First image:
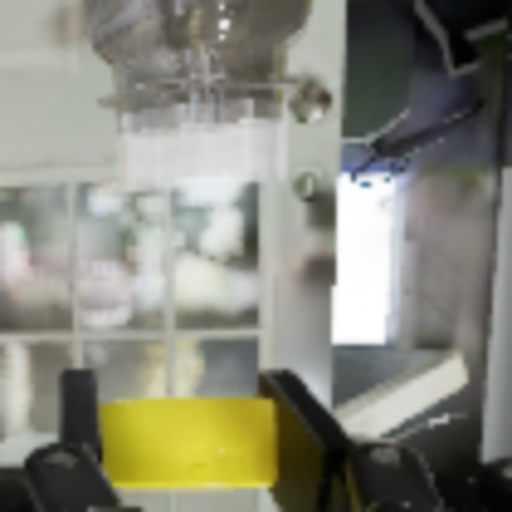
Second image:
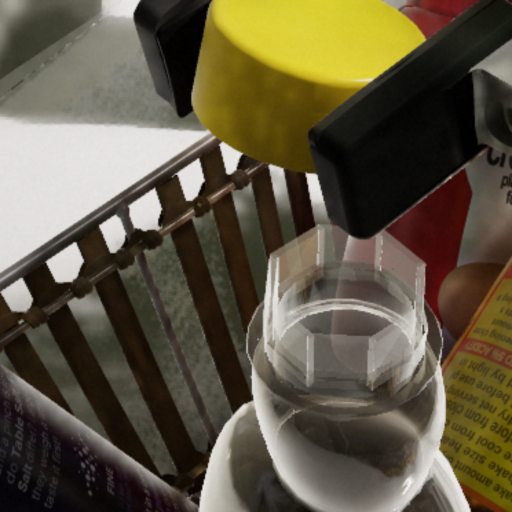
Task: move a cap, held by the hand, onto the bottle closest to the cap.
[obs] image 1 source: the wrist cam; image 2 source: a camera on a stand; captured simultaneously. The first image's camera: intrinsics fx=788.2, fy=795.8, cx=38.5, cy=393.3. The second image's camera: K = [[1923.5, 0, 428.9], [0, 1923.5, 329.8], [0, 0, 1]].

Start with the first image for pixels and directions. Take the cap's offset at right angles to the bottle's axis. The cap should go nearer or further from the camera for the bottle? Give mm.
Nearer, 7.8 mm.
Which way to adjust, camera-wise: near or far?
Near.
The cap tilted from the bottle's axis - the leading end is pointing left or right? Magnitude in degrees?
Left, 1°
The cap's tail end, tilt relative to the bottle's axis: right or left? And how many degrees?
Right, 1°
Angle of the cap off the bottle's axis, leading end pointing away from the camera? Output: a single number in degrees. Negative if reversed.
+18
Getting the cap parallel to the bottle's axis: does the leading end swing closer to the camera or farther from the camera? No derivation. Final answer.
Closer
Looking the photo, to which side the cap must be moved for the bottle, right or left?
Right
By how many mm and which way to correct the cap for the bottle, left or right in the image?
3.2 mm right
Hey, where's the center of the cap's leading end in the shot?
(184, 402)
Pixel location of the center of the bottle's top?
(199, 187)
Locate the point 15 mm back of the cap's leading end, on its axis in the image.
(187, 479)
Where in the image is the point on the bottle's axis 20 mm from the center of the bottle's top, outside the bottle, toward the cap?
(200, 300)
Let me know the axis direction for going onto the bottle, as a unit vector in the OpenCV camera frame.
[-0.06, -0.97, -0.24]
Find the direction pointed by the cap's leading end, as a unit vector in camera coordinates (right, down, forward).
[-0.02, -1.00, 0.07]
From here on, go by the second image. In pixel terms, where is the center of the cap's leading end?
(301, 118)
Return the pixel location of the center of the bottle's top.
(346, 281)
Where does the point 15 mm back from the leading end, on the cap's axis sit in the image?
(320, 31)
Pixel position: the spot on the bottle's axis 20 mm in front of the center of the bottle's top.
(347, 197)
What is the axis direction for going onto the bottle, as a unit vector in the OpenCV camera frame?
[-0.04, 0.67, 0.74]
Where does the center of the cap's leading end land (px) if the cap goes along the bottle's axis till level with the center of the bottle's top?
(303, 299)
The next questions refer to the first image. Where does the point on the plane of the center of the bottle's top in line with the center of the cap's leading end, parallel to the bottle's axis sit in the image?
(181, 188)
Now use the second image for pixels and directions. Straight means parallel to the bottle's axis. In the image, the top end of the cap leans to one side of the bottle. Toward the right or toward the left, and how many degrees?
Toward the right, 12°
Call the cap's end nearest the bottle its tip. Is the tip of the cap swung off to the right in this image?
No.
